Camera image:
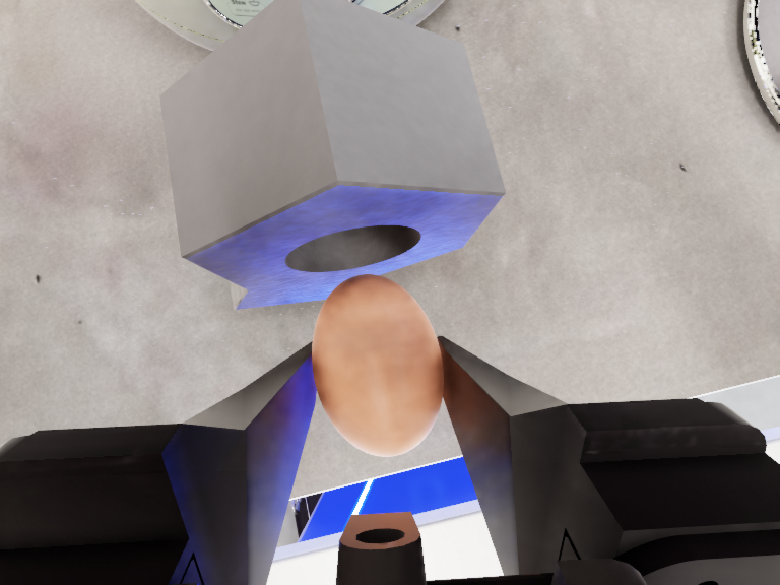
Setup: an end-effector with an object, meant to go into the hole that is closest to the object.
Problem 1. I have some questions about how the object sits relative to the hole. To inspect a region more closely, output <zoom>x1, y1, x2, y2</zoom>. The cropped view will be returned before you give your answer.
<zoom>190, 70, 670, 550</zoom>
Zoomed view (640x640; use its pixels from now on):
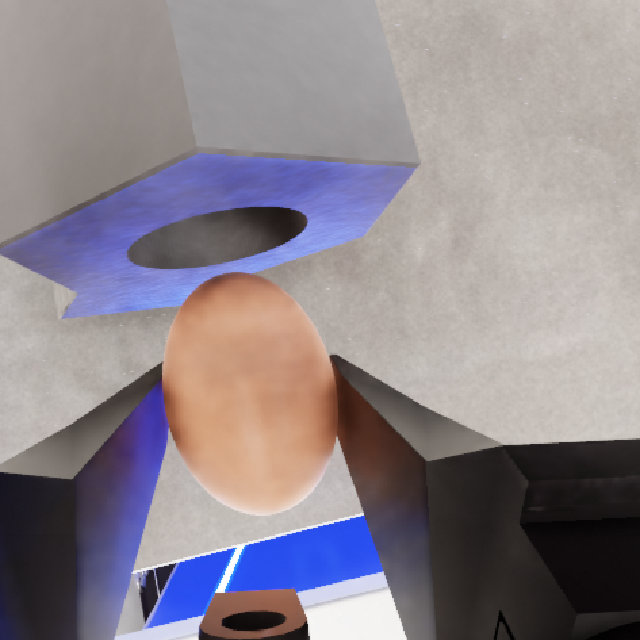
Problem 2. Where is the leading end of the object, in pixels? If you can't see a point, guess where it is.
(224, 273)
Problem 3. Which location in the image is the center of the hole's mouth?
(219, 242)
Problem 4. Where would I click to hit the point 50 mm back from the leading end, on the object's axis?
(266, 464)
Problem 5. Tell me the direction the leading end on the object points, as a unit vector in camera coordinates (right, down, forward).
[-0.21, -0.98, -0.03]
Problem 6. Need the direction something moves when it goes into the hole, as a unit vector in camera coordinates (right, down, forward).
[-0.21, -0.96, 0.16]
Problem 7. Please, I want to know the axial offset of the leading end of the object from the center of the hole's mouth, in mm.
10.3 mm
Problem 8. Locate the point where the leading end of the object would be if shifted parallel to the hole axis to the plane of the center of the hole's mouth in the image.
(216, 234)
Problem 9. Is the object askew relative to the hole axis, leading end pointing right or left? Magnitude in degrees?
0°
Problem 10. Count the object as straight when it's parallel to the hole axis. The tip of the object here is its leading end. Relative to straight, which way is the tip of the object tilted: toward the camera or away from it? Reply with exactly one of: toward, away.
toward
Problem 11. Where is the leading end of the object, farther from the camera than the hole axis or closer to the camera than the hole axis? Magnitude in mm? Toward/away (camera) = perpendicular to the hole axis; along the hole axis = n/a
closer, 7.3 mm
